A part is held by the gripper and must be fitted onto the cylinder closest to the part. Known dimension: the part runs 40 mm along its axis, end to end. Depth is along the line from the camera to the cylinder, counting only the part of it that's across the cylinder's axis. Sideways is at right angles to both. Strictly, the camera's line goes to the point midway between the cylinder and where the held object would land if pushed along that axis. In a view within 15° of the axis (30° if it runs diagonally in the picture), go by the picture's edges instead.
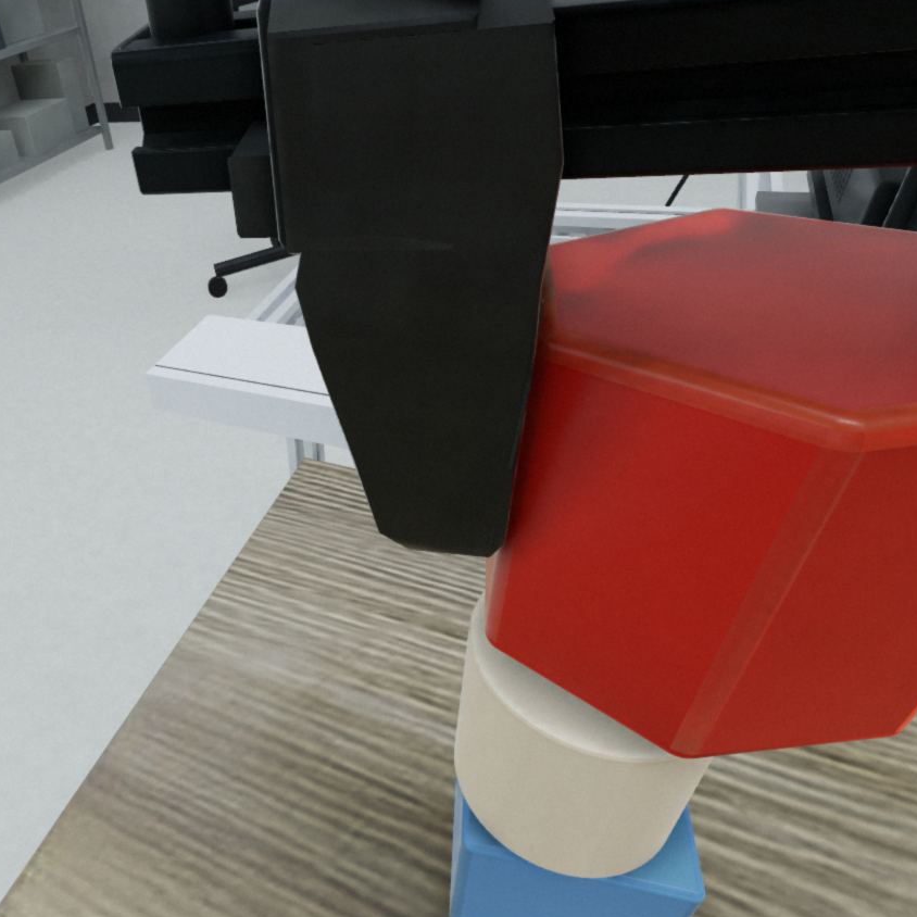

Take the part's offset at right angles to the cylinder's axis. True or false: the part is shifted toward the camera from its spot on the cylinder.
False

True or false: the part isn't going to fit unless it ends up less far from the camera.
True

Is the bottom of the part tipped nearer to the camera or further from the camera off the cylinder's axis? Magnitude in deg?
Nearer, 0.8 degrees

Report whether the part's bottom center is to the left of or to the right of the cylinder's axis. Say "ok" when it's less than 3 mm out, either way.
Right

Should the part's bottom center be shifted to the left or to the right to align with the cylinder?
Left

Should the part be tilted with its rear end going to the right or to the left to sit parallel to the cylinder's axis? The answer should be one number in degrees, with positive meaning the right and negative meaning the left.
-0.5
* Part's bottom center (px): (650,608)
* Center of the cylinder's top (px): (598,643)
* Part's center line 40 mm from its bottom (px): (773,289)
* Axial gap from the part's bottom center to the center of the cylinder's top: 2.1 mm
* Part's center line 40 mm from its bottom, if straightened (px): (766,291)
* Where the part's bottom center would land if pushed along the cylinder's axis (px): (646,619)
